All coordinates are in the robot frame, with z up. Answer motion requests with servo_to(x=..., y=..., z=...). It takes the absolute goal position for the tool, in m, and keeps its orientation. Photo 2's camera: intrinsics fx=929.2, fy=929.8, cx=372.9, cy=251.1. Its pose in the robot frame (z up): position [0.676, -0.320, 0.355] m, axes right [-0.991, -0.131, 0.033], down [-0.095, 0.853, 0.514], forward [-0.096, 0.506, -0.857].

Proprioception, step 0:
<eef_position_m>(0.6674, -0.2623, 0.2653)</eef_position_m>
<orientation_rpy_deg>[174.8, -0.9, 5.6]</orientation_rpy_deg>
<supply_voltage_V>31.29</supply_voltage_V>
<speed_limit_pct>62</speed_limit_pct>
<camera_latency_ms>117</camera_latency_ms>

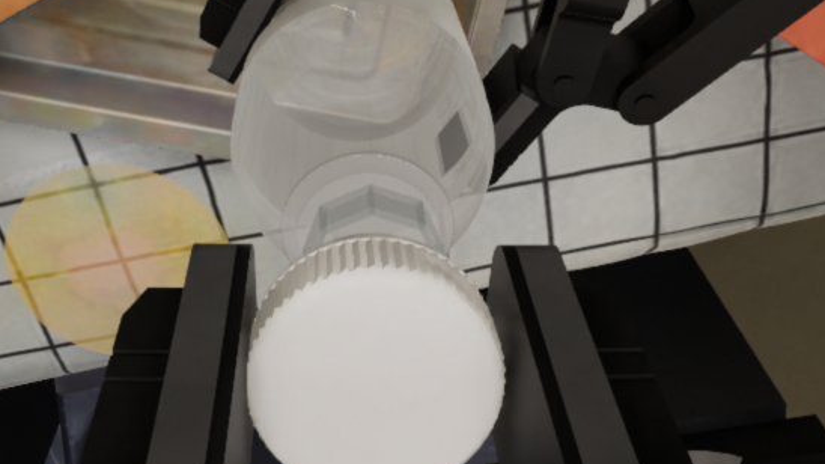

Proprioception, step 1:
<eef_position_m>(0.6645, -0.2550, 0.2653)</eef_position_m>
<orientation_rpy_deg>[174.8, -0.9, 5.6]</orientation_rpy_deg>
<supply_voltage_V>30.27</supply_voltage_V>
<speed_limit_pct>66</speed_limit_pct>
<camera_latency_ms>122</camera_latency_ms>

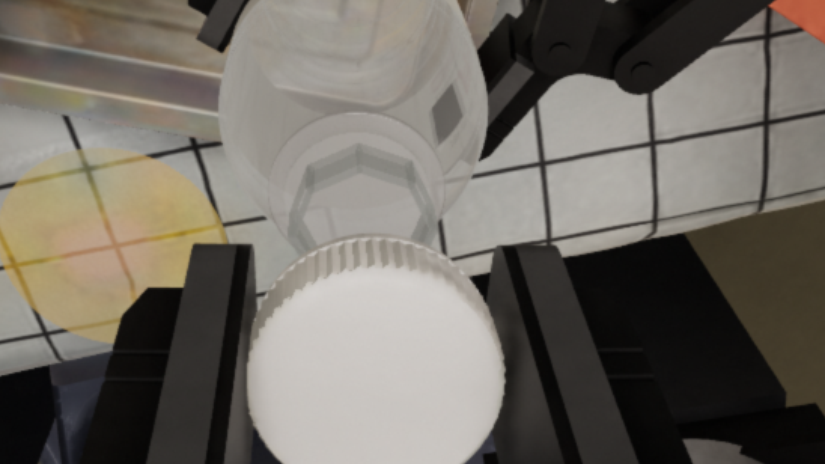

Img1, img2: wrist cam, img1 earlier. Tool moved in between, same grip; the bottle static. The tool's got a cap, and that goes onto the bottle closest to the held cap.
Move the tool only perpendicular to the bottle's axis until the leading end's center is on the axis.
servo_to(x=0.6637, y=-0.2485, z=0.2653)
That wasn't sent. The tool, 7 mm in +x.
servo_to(x=0.6715, y=-0.2550, z=0.2653)
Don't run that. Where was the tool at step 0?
(0.6674, -0.2623, 0.2653)
